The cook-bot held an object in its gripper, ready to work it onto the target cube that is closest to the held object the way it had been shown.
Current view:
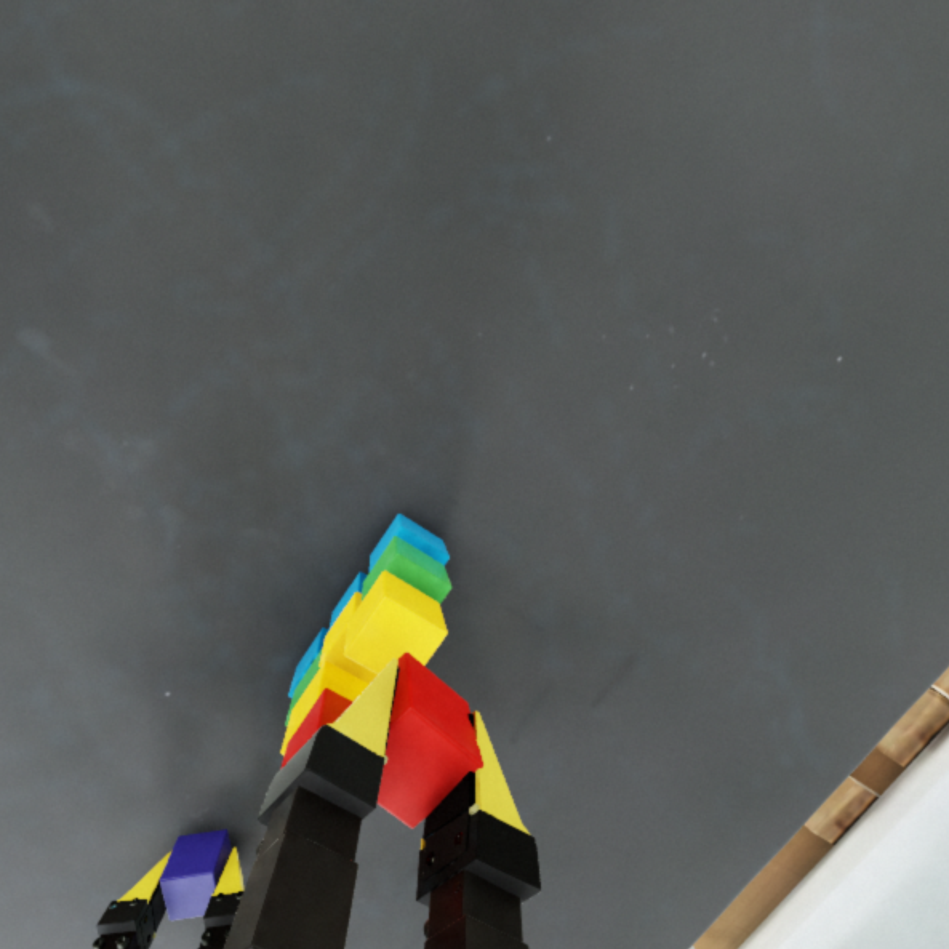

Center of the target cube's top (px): x=395, y=644
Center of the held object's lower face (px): x=407, y=705
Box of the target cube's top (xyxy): [341, 594, 449, 692]
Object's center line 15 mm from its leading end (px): x=409, y=735
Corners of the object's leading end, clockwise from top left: x=344, y=708, x=406, y=649, x=469, y=702, x=407, y=757
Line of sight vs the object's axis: 36°
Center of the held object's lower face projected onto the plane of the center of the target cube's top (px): x=403, y=662
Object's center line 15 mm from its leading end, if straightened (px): x=409, y=734
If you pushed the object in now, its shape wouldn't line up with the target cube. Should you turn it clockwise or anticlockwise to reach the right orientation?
Turn it anticlockwise.
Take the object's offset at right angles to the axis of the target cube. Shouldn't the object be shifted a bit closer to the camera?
Yes
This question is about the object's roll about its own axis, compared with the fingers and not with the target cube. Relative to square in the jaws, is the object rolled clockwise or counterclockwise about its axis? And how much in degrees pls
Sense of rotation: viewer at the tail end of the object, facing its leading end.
10° clockwise
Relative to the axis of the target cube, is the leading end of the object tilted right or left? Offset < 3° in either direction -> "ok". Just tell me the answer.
ok
